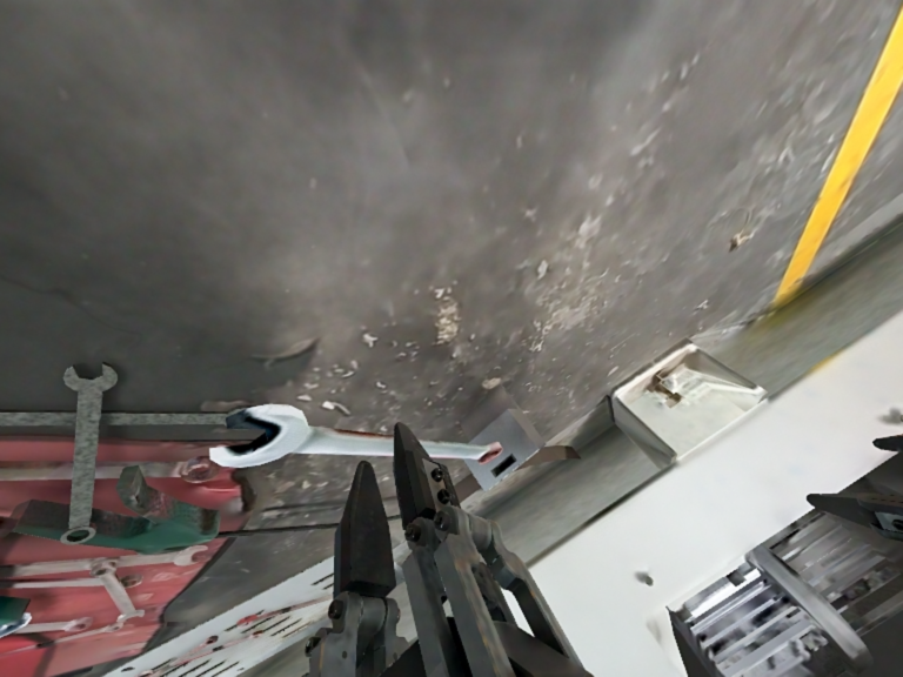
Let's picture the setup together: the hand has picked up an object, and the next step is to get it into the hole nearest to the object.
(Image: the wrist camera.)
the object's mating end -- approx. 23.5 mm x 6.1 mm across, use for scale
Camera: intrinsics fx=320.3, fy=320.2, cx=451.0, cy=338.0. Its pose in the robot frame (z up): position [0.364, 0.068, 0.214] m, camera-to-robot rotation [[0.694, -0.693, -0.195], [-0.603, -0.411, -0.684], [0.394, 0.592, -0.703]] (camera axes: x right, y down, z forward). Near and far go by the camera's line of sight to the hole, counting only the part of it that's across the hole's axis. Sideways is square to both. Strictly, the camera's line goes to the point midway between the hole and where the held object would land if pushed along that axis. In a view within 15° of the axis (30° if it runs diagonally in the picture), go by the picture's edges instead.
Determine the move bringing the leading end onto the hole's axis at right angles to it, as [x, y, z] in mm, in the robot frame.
[-12.6, -3.4, 9.4]

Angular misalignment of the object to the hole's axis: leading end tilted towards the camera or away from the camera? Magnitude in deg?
Towards, 2°

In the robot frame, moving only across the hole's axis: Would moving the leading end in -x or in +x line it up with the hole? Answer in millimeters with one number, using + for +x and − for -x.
-12.6

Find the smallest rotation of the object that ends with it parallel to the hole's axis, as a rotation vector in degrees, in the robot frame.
[10, 0, 0]

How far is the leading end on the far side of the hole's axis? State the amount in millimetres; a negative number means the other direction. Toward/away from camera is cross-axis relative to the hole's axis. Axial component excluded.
-10.0

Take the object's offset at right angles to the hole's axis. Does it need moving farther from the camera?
Yes.

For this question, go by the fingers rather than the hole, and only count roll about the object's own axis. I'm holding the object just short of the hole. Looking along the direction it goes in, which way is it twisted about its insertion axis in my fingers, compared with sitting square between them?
Clockwise

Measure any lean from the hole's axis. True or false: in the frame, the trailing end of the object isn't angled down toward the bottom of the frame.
True

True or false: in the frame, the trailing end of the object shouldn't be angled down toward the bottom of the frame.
False
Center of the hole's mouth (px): (503,465)
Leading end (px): (495,453)
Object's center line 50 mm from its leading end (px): (467,451)
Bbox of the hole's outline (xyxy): [492, 455, 515, 476]
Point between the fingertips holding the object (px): (383,443)

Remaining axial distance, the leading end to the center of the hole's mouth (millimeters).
Can't tell exactly from this far: roughly 17 to 51 mm. A closer look would help.
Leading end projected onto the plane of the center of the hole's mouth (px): (506,448)
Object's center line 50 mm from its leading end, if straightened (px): (473,462)
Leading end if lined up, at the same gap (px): (491,472)
